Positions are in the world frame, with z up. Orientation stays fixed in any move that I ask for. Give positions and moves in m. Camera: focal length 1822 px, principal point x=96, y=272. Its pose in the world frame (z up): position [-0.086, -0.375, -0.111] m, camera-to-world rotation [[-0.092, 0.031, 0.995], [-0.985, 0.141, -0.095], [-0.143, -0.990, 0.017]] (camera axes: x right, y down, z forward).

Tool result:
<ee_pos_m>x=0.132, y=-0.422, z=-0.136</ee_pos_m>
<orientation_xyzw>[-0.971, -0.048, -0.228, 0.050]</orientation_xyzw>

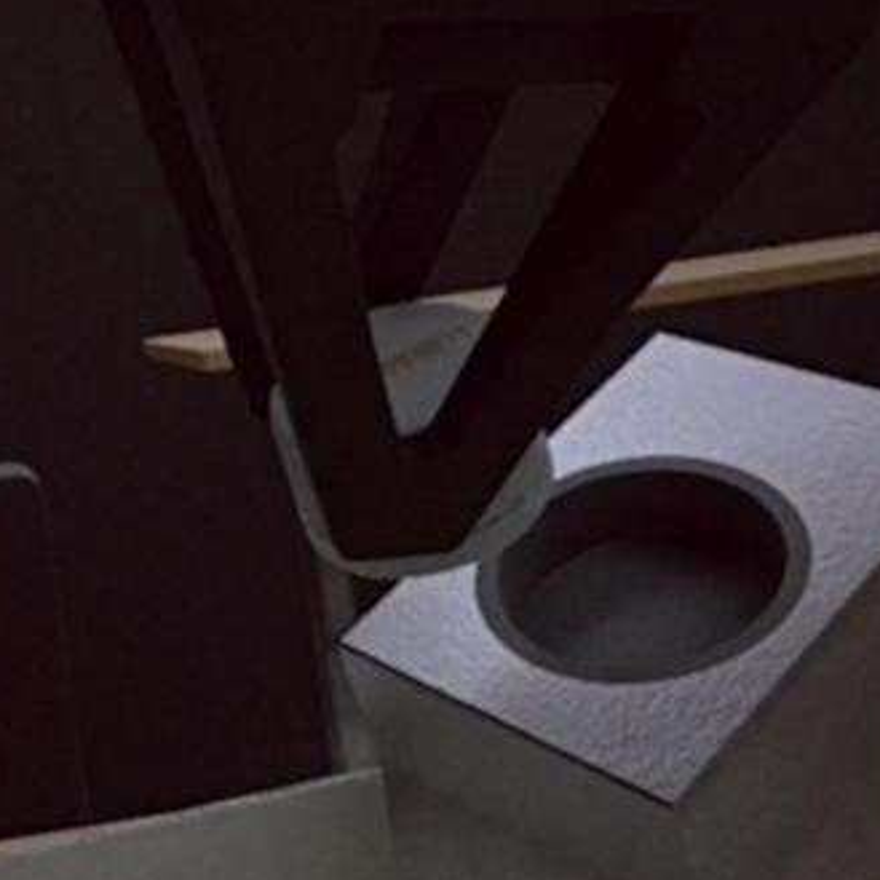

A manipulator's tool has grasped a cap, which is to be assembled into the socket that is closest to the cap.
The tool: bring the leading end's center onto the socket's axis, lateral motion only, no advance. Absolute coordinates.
x=0.129, y=-0.444, z=-0.131

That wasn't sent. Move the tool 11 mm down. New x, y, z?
x=0.132, y=-0.422, z=-0.147
